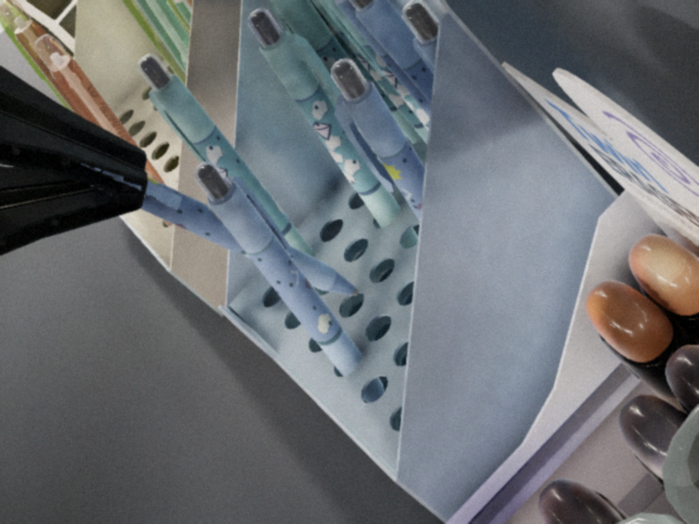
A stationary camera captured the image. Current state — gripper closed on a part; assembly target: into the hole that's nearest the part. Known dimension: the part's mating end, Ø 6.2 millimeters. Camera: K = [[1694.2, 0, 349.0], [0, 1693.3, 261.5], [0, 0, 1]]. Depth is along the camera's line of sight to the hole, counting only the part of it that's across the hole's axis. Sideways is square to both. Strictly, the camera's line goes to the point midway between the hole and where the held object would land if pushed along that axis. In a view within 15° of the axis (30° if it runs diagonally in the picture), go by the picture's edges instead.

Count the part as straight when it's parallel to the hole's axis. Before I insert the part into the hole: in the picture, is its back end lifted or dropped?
Dropped
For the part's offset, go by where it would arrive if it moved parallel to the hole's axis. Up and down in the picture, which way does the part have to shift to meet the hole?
Down
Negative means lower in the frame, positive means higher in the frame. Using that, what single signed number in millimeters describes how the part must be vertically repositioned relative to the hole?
-5 mm
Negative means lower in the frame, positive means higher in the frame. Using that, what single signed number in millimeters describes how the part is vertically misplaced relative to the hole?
+5 mm
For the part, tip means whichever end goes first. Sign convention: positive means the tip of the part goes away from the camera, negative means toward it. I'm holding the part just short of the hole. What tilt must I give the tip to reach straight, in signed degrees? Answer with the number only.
2
